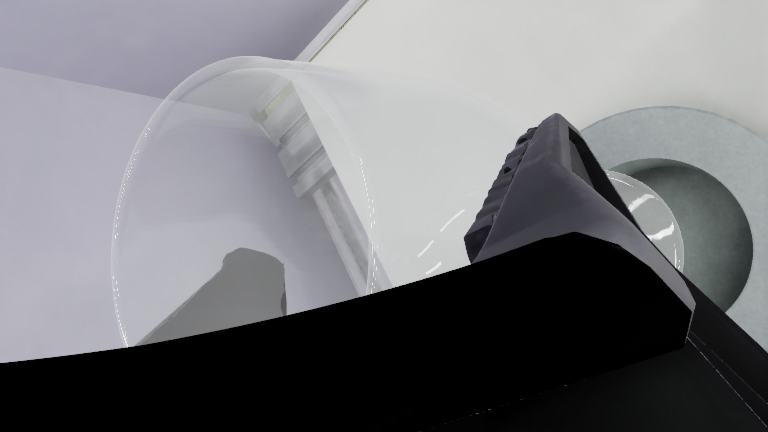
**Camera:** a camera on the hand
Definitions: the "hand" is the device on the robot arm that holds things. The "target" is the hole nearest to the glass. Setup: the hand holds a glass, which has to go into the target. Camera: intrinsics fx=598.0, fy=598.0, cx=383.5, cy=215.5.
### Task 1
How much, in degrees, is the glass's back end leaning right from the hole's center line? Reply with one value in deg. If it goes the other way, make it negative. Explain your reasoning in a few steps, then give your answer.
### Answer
Leading end at (592, 252)
50 mm back along its center line: (551, 254)
If it were straight, that would be at (550, 255)
The difference has a component of 1.1 px right
At about 2.72 px/mm, that's 1.1 / 2.72 = 0.4 mm
Its back end leans asin(0.4 / 50) = 0° that way
Answer: 0
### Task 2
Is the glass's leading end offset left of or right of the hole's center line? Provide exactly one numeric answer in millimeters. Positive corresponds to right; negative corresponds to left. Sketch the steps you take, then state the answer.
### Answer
Leading end at (592, 252), hole at (648, 247)
Gap along the axis ≈ 0.5 mm
Pushed straight in, it lands at (593, 252)
Its miss has a component of 55.5 px left
Scale that way ≈ 2.51 px/mm
Offset = 55.5 / 2.51 = 22.1 mm
Answer: -22.1
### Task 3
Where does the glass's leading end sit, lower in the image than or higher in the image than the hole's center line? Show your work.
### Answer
Leading end at (592, 252), hole at (648, 247)
Gap along the axis ≈ 0.5 mm
Pushed straight in, it lands at (593, 252)
Its miss has a component of 6.1 px down in the image
Scale that way ≈ 2.41 px/mm
Offset = 6.1 / 2.41 = 2.5 mm
Answer: lower
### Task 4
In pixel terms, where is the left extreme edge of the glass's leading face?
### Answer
(514, 251)
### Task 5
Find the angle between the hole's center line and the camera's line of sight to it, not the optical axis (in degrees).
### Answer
12 degrees
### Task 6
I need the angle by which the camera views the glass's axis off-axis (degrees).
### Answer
16 degrees
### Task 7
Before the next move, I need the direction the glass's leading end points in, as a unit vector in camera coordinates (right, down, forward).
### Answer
[0.58, 0.04, 0.81]
